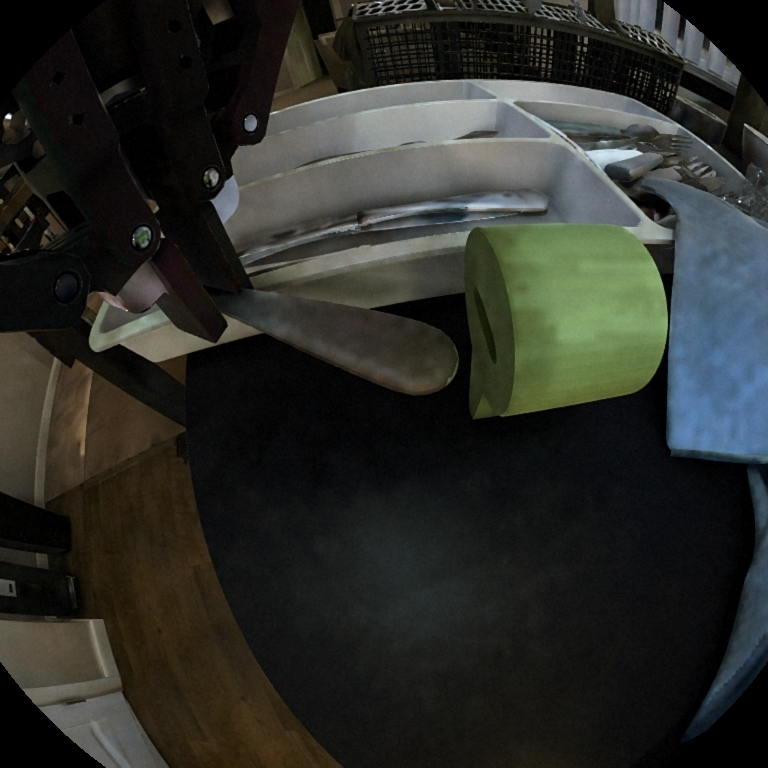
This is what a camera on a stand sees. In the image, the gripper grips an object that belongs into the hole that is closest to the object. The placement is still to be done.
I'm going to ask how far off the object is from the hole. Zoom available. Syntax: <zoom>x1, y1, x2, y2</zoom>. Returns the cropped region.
<zoom>240, 250, 570, 580</zoom>
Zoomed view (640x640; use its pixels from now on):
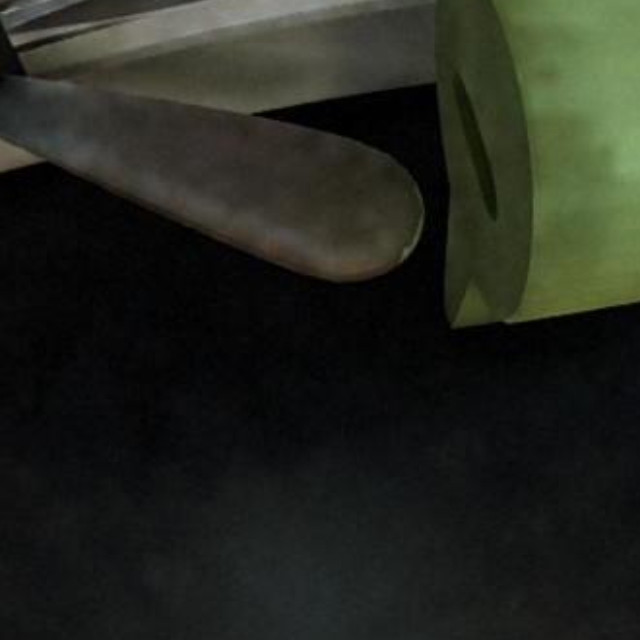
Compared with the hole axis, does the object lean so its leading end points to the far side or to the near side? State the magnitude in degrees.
Near side, 9°
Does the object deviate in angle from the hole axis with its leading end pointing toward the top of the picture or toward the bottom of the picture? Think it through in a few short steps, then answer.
Leading end at x=420, y=233
50 mm back along its center line: x=87, y=127
If it were straight, that would be at x=55, y=284
The difference has a component of 153.3 px toward the top of the picture
At about 6.98 px/mm, that's 153.3 / 6.98 = 22.0 mm
Its tail end leans asin(22.0 / 50) = 26° that way, so its leading end points toward the bottom of the picture
Final answer: Down
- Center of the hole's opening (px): x=474, y=140
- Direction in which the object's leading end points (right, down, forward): [0.93, 0.32, -0.19]
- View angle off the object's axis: 90°
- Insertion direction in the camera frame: [0.99, -0.14, -0.11]
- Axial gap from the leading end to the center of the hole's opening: 8.2 mm
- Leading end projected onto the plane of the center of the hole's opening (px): x=482, y=225
